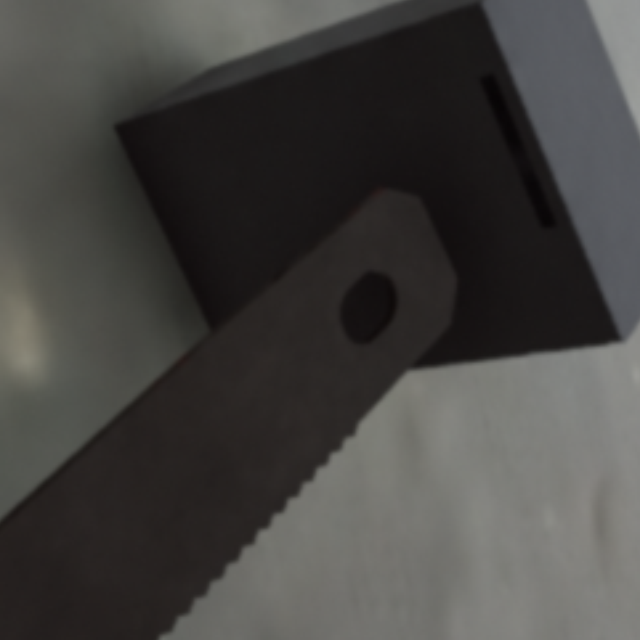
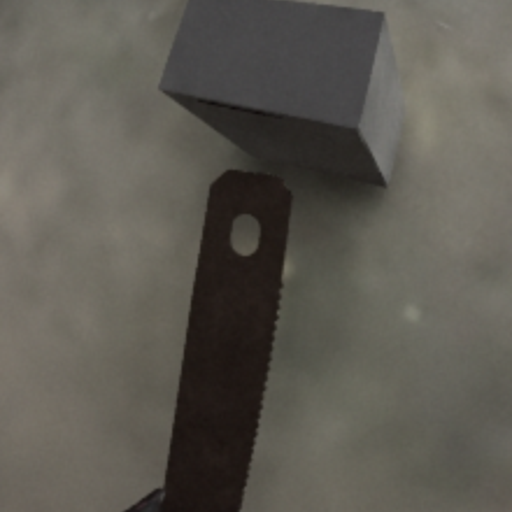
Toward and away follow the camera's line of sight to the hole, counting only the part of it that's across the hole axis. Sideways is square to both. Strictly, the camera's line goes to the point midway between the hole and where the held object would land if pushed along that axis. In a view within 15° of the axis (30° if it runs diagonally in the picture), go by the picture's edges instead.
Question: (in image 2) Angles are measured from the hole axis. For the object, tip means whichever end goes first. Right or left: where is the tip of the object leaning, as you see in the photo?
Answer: left
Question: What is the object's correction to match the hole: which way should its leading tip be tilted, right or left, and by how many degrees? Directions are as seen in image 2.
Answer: Right, 10 degrees
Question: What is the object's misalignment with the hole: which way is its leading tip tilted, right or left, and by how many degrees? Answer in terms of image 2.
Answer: Left, 10 degrees
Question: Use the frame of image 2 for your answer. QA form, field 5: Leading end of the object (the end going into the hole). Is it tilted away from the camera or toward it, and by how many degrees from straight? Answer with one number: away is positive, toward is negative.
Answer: -8°
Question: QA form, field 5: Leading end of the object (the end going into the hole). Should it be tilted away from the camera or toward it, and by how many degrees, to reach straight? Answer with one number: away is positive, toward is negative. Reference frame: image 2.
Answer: 8°
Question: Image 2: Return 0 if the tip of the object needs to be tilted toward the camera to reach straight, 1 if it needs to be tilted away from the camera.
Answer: 1
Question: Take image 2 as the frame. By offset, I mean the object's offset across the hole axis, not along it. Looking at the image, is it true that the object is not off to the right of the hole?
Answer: No
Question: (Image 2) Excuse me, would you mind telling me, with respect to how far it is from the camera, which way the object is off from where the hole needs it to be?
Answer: Too far from the camera
